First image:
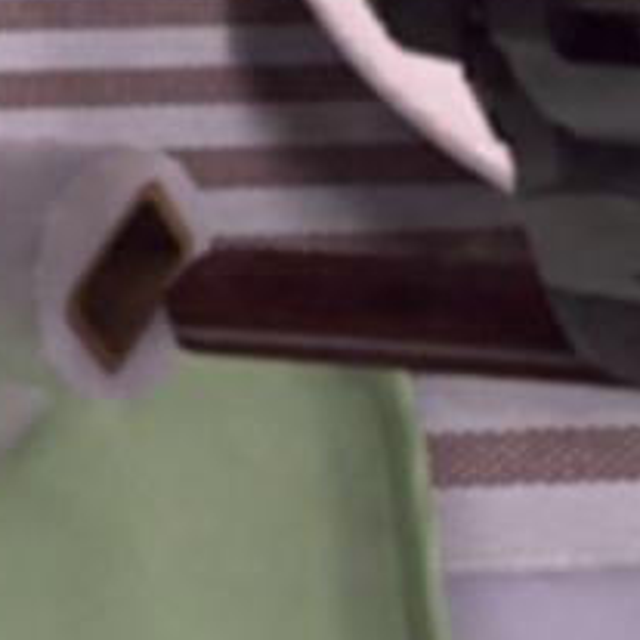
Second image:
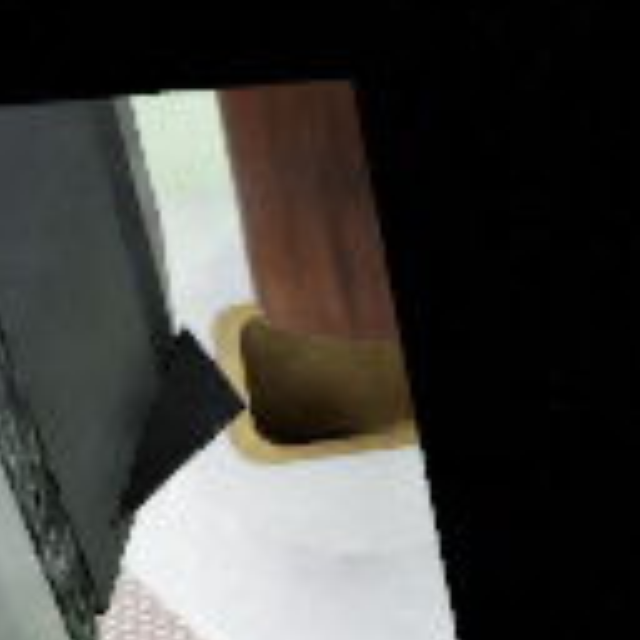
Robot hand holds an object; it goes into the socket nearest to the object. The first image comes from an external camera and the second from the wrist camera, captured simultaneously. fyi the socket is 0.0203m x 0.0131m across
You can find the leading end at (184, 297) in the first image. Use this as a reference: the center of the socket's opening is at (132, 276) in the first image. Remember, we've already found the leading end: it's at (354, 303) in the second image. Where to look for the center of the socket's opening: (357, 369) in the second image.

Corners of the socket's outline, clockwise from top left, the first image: (148, 189), (186, 251), (116, 363), (72, 303)
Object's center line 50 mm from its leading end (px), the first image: (553, 327)
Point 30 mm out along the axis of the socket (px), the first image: (319, 308)
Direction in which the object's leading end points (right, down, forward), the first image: [-0.84, -0.05, 0.54]
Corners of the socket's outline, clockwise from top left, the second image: (235, 318), (454, 289), (482, 420), (256, 451)
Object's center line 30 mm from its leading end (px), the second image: (328, 131)
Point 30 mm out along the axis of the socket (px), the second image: (371, 208)
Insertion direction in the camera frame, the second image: [0.02, 0.51, 0.86]
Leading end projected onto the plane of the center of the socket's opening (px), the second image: (351, 340)
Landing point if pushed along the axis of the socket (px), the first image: (141, 289)
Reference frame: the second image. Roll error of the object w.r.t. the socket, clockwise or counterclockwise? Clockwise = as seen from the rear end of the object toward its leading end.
Clockwise
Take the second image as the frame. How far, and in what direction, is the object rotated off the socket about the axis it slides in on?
19 degrees clockwise
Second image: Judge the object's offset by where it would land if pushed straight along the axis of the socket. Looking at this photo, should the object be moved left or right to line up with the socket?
It should be moved right.
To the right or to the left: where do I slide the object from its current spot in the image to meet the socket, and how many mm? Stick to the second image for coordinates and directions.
To the right, 0.7 mm
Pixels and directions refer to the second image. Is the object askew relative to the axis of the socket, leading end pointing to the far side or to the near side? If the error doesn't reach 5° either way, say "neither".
neither
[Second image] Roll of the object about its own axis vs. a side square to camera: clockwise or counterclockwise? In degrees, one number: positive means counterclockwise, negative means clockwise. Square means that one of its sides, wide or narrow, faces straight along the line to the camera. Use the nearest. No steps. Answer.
-17
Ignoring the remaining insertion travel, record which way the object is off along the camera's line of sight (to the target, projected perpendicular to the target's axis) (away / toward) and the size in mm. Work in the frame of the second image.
Away, 2.8 mm
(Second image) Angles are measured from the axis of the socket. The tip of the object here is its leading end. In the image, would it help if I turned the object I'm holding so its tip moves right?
No
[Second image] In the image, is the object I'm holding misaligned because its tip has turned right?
Yes
